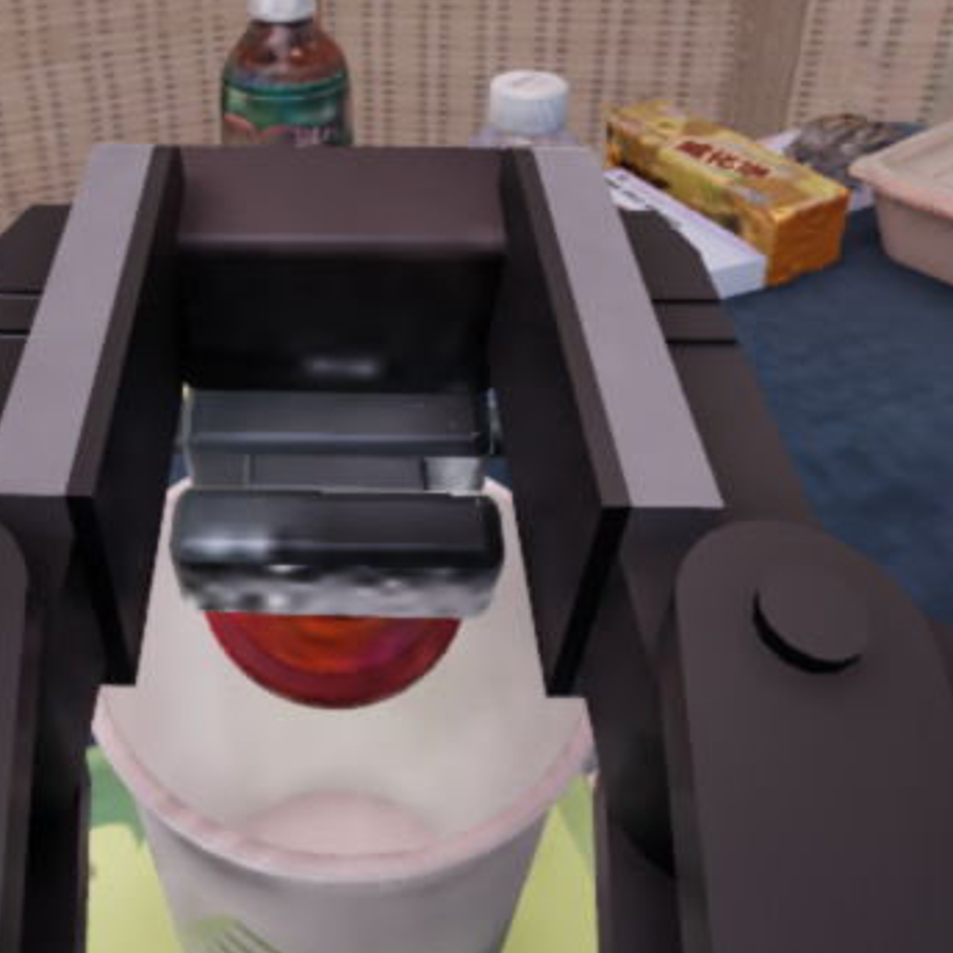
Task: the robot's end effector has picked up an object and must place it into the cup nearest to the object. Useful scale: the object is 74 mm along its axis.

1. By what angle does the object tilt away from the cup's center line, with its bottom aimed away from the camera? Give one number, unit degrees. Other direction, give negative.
+20.6
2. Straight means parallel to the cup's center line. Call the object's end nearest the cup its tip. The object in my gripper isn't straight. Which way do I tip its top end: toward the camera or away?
Away from the camera.
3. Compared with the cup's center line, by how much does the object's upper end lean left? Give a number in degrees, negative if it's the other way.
-1.2
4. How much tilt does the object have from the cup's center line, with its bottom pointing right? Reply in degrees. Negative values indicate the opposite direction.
-1.2
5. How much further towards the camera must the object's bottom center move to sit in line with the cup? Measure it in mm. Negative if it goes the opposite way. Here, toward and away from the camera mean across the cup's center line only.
+0.3
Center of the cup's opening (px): x=341, y=609
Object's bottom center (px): x=332, y=572
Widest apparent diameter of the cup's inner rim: 492 px
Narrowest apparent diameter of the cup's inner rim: 404 px
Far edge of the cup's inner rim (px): x=336, y=448
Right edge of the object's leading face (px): x=464, y=572
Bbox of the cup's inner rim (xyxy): [100, 449, 591, 854]
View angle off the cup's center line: 41.3°
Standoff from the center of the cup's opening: 7.0 mm
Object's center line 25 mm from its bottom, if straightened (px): x=329, y=431
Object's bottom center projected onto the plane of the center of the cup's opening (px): x=333, y=608
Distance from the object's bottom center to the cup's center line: 1.1 mm
